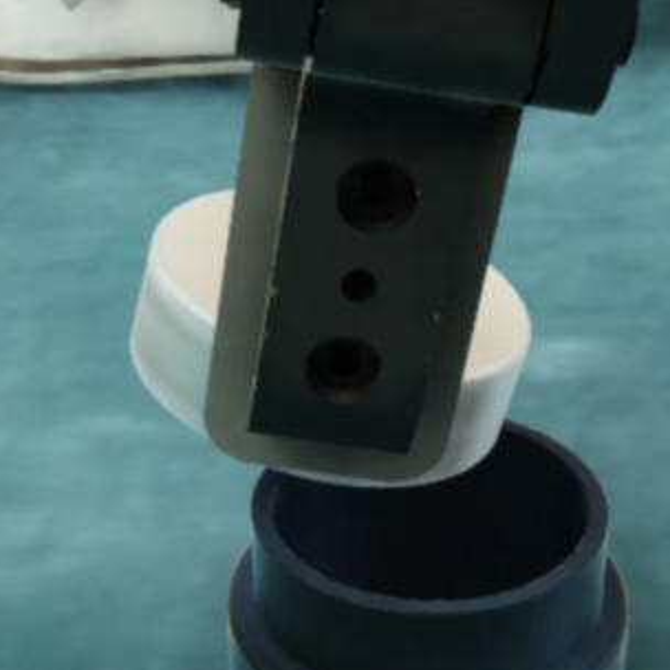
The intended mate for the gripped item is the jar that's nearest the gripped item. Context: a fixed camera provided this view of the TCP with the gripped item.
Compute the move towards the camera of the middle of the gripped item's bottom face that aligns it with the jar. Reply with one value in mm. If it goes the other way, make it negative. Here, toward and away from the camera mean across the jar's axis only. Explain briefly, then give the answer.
Lower end at [317, 374], jar at [429, 500]
Gap along the axis ≈ 7.1 mm
Pushed straight on, it lands at [318, 431]
Its miss has a component of 68.2 px farther from the camera
Scale that way ≈ 5.33 px/mm
Offset = 68.2 / 5.33 = 12.8 mm
Answer: 12.8
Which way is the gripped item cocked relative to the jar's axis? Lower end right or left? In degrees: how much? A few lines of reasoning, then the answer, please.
Lower end at [317, 374]
10 mm back along its center line: [340, 293]
If it were straight, that would be at [316, 290]
The difference has a component of 24.2 px right
At about 9.7 px/mm, that's 24.2 / 9.7 = 2.5 mm
Its upper end leans asin(2.5 / 10) = 14° that way, so its lower end points left
Answer: left, 14 degrees
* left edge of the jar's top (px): [249, 499]
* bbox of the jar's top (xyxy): [250, 407, 607, 612]
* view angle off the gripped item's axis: 60 degrees
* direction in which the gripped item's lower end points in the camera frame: [-0.25, 0.86, 0.44]
